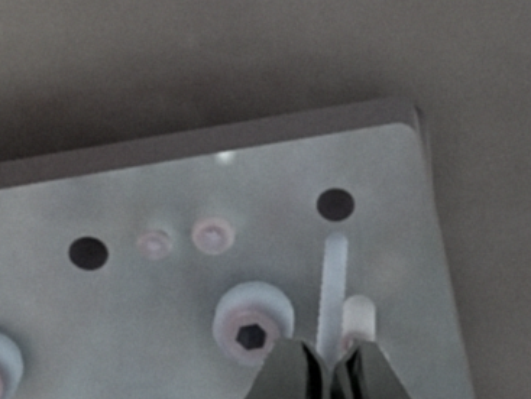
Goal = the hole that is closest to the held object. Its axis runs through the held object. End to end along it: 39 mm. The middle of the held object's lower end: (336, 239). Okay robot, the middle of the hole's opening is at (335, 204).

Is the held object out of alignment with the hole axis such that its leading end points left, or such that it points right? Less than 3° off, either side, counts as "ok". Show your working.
Leading end at (336, 239)
20 mm back along its center line: (330, 320)
If it were straight, that would be at (332, 319)
The difference has a component of 1.8 px left
At about 7.11 px/mm, that's 1.8 / 7.11 = 0.3 mm
Its back end leans asin(0.3 / 20) = 1° that way, so its leading end points right
Final answer: ok

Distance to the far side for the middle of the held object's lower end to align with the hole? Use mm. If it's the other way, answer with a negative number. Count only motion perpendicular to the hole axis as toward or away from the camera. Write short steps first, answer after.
Leading end at (336, 239), hole at (335, 204)
Gap along the axis ≈ 2.3 mm
Pushed straight in, it lands at (337, 231)
Its miss has a component of 26.9 px to the far side
Scale that way ≈ 5.52 px/mm
Offset = 26.9 / 5.52 = 4.9 mm
Final answer: -4.9

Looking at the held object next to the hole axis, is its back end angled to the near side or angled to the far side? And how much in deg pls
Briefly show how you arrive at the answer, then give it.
If it were straight, the held object would be seen about 33° from end-on
It's seen about 34° from end-on
Its back end leans 34 - 33 = 1° to the far side, so its leading end points to the near side
Final answer: Far side, 1°
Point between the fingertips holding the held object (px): (324, 394)
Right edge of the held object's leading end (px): (347, 240)
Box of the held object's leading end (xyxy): [325, 230, 347, 249]
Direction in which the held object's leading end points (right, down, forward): [-0.03, -0.35, 0.94]
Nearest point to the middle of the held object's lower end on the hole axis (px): (335, 212)
